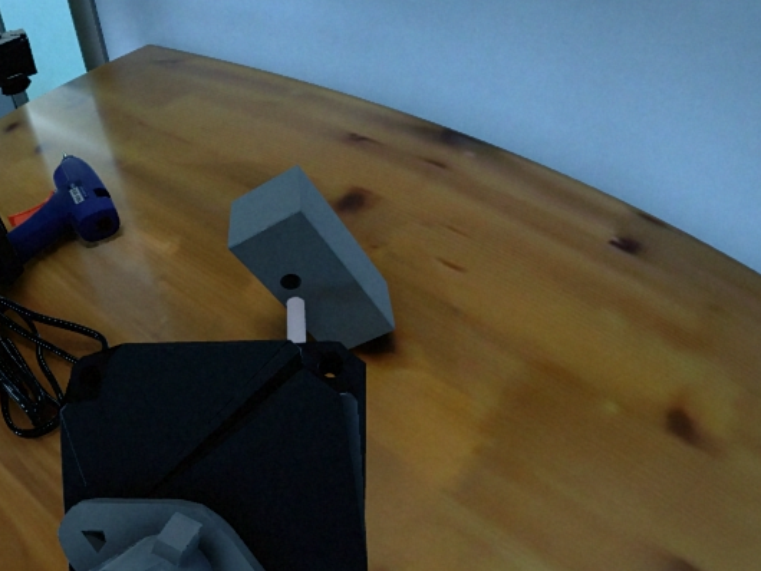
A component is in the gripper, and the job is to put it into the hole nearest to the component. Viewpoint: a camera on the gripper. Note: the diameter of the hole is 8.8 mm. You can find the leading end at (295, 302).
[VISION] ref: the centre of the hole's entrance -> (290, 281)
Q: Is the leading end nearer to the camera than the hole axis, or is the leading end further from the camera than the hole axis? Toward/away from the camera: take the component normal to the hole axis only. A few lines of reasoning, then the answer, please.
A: Leading end at (295, 302), hole at (290, 281)
Gap along the axis ≈ 5.7 mm
Pushed straight in, it lands at (295, 292)
Its miss has a component of 10.7 px further from the camera
Scale that way ≈ 1.72 px/mm
Offset = 10.7 / 1.72 = 6.2 mm
So: Further

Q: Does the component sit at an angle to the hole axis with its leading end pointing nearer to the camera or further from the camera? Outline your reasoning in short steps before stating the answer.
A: Leading end at (295, 302)
10 mm back along its center line: (296, 321)
If it were straight, that would be at (296, 319)
The difference has a component of 1.9 px further from the camera
At about 1.67 px/mm, that's 1.9 / 1.67 = 1.1 mm
Its rear end leans asin(1.1 / 10) = 6° that way, so its leading end points nearer to the camera
So: Nearer
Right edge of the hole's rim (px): (301, 281)
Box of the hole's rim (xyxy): [280, 274, 301, 289]
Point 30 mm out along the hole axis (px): (292, 336)
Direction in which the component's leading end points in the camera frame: [-0.01, -0.82, 0.57]
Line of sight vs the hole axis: 44°
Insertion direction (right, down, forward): [-0.01, -0.75, 0.66]
